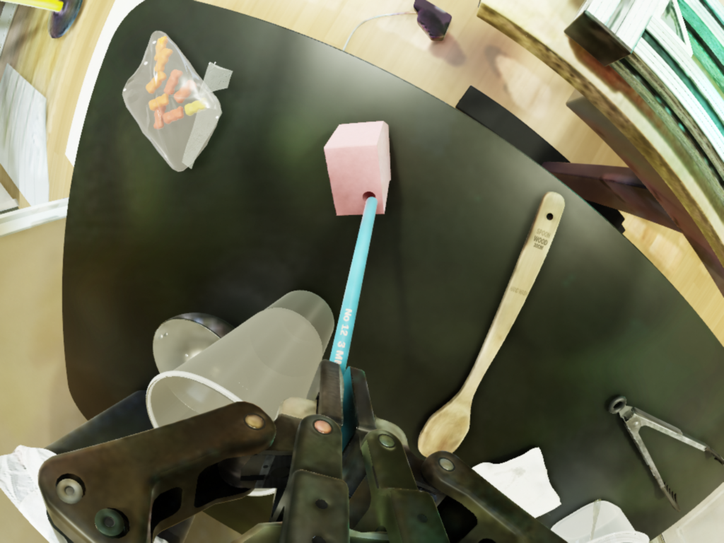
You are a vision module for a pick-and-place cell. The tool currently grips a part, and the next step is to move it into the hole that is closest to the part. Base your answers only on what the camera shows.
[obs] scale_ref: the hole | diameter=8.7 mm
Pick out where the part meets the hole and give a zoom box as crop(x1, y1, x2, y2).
crop(320, 170, 420, 270)
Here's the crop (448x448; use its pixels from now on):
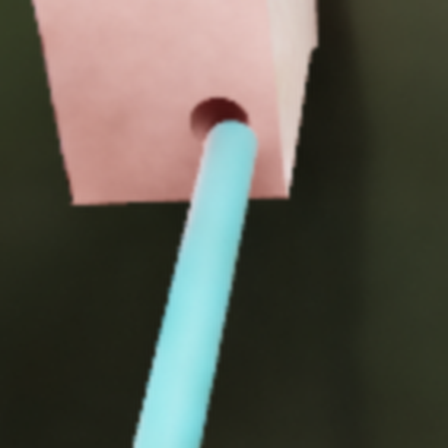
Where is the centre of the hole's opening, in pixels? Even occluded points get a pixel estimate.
(219, 123)
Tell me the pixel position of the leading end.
(233, 138)
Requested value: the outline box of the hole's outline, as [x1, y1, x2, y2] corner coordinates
[189, 97, 249, 149]
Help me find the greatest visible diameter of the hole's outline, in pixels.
60 px
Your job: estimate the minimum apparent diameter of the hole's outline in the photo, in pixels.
51 px
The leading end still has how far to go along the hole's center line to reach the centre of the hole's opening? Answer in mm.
4.3 mm
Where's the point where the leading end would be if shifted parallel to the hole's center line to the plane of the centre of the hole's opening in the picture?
(236, 124)
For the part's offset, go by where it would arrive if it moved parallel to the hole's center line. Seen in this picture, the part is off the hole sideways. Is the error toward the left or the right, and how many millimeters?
Toward the right, 2.4 mm
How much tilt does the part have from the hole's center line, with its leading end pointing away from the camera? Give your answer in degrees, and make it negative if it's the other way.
-6
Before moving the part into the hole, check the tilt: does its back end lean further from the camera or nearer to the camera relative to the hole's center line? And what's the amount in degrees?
further, 6°
